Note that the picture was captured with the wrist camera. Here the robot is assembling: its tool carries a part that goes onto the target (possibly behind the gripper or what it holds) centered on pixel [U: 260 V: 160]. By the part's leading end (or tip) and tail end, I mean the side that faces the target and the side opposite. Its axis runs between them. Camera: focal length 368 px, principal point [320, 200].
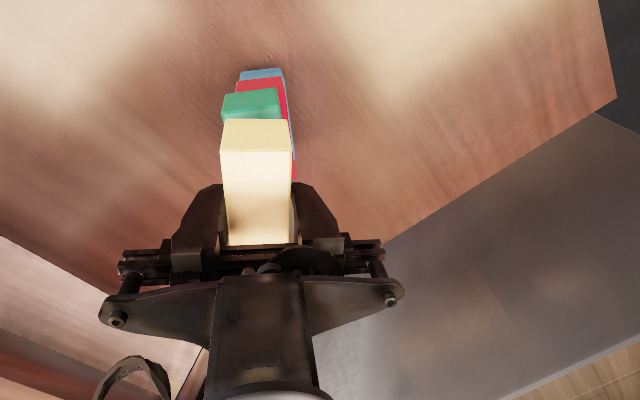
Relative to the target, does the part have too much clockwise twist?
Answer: Yes.
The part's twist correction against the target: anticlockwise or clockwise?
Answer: The twist correction is anticlockwise.
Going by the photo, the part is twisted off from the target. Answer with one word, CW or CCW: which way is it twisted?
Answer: CW
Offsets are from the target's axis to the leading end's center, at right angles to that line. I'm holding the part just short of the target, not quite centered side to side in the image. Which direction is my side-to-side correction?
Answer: Rightward.
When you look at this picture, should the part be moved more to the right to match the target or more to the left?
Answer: right
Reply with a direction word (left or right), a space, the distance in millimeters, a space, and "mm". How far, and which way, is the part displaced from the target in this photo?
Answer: left 1.7 mm
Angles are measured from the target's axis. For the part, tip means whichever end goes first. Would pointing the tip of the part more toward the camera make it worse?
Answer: Yes
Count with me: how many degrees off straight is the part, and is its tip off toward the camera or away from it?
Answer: 4 degrees, toward the camera.
